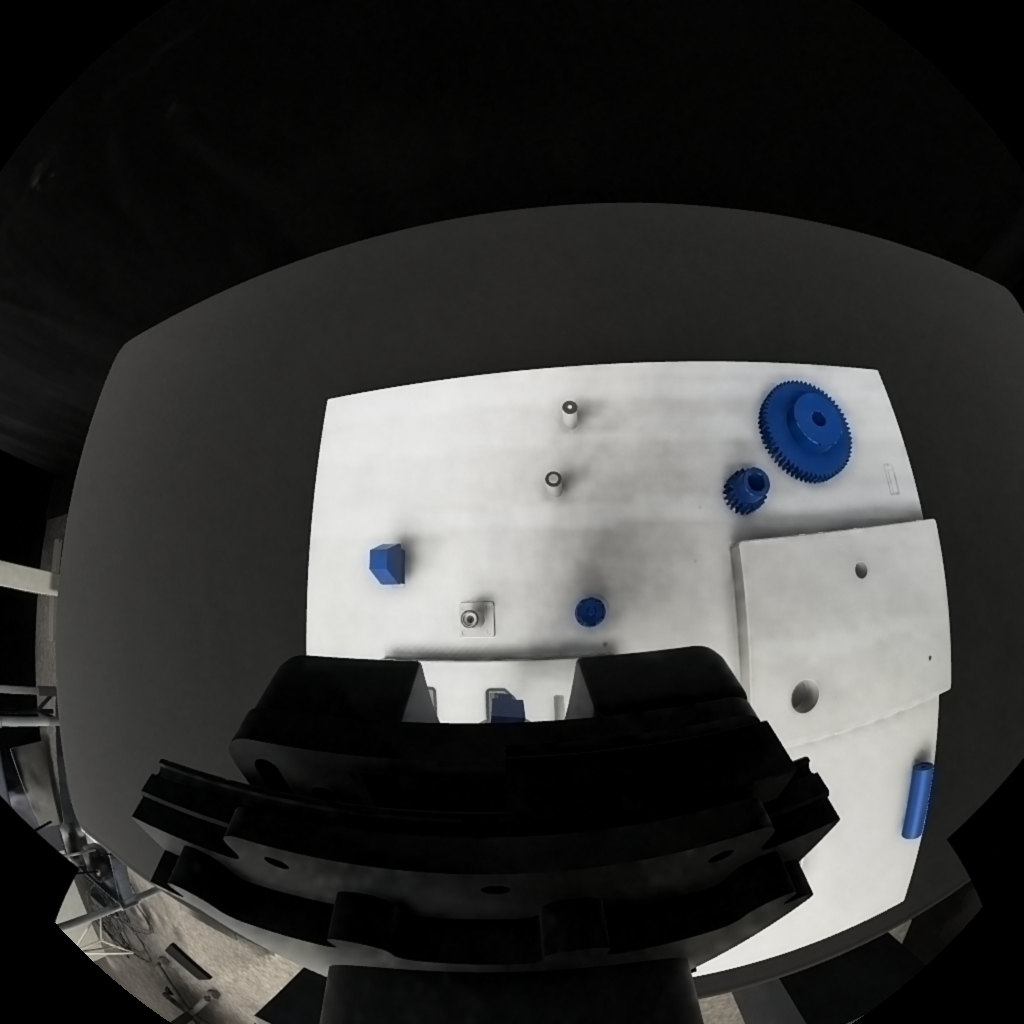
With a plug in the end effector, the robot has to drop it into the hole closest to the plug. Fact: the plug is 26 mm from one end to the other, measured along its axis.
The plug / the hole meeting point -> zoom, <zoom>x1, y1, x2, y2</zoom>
<zoom>460, 640, 560, 740</zoom>
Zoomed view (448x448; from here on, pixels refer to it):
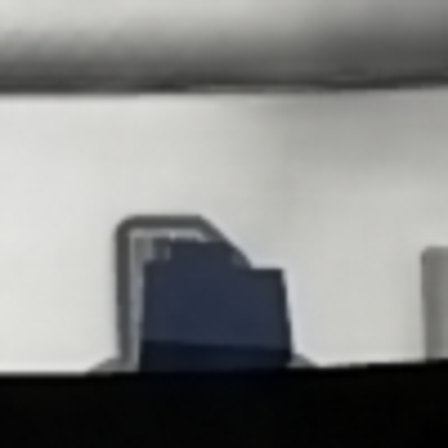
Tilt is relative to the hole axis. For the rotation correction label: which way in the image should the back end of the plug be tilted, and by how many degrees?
Left, 9°
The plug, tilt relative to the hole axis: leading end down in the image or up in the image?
Up
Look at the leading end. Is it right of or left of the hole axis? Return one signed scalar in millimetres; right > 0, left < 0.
5.9
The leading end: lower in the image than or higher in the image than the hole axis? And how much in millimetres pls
Higher, 4.9 mm
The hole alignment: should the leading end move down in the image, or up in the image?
Down
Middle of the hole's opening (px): (180, 321)
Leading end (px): (204, 319)
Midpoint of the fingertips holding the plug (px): (197, 396)
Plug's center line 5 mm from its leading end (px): (204, 343)
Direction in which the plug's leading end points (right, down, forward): [-0.03, 0.01, 1.00]
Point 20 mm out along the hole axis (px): (146, 361)
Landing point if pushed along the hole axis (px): (236, 278)
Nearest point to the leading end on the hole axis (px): (141, 367)
